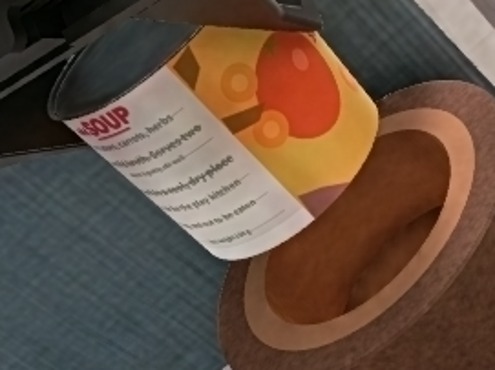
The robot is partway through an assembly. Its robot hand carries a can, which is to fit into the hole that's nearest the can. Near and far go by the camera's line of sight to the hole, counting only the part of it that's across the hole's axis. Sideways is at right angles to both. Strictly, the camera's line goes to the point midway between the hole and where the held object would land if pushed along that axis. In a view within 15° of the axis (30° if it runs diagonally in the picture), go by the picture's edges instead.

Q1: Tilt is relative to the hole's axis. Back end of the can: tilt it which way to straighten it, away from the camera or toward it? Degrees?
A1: Toward the camera, 2°

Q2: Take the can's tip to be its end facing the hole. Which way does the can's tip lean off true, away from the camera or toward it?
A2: Toward

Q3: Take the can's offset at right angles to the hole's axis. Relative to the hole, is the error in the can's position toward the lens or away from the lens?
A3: Away from the lens

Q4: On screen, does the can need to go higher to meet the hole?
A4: Yes

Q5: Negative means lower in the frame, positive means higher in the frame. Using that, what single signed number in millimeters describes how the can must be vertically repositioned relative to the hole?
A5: +2 mm

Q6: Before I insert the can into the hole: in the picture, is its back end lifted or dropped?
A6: Lifted
